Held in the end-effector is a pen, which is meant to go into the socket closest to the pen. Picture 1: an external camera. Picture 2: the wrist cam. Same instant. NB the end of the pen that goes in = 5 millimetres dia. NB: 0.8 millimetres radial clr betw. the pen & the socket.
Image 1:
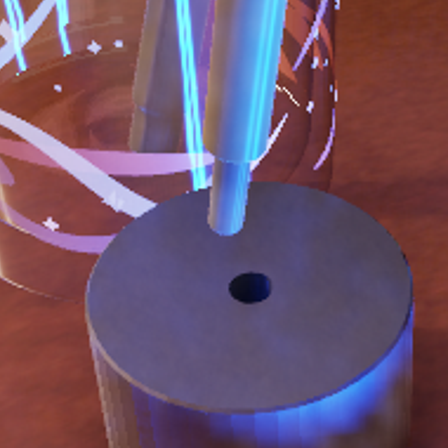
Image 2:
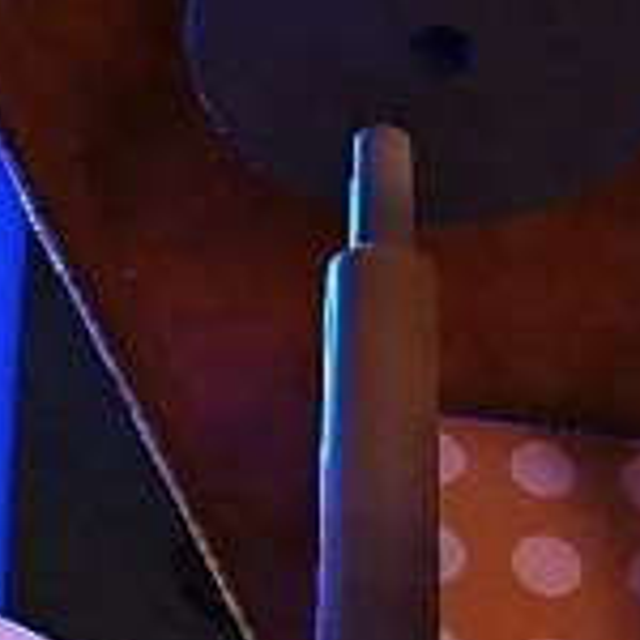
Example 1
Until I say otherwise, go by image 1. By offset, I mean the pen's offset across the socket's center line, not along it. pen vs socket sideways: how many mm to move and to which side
3.0 mm, right
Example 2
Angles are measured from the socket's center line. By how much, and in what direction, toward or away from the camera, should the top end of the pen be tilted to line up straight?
3° toward the camera
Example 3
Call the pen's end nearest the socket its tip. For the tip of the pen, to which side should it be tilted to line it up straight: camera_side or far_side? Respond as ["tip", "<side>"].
["tip", "far_side"]
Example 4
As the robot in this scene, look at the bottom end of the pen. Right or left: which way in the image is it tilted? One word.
left
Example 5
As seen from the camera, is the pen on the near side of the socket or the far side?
near
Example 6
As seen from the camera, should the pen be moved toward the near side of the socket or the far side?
far
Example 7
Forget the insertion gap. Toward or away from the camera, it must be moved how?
Away from the camera
